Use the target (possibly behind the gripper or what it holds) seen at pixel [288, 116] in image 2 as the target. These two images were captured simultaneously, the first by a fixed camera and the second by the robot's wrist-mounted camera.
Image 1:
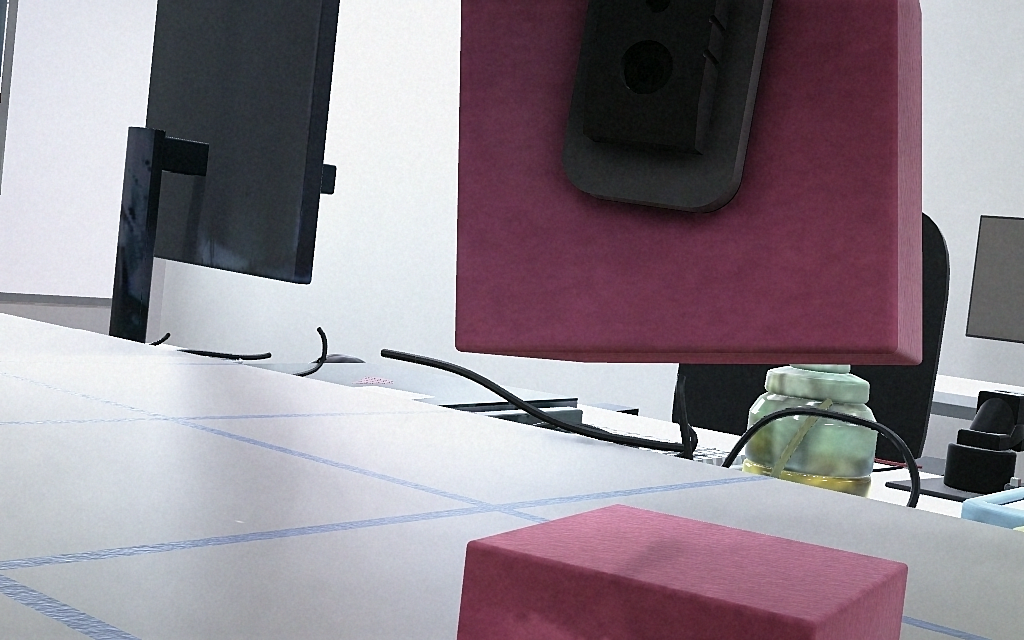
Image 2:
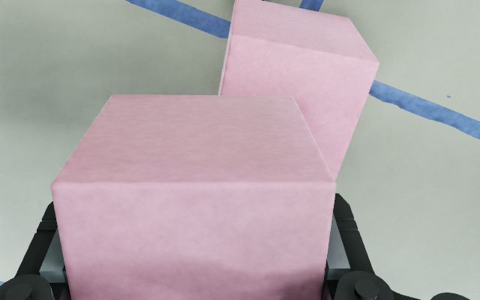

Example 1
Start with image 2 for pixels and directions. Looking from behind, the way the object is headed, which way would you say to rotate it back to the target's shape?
Clockwise.

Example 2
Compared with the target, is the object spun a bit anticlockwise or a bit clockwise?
anticlockwise

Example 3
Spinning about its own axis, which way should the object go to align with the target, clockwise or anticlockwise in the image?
It should go clockwise.

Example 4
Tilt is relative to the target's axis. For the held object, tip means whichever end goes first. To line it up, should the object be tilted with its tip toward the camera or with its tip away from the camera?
Tilt it 7° with its tip toward the camera.

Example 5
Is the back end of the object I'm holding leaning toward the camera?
Yes.

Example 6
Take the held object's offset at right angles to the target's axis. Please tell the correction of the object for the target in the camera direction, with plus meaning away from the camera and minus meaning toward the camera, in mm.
-3.2 mm

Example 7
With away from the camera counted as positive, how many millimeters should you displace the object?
-3.2 mm

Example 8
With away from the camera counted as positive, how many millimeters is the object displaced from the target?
3.2 mm

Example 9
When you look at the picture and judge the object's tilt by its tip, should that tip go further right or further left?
The tip should go further right.

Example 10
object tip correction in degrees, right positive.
4

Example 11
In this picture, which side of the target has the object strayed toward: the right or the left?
It has strayed toward the left.

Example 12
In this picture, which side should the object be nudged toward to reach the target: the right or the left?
It should be nudged toward the right.

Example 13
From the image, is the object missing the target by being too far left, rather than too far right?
Yes
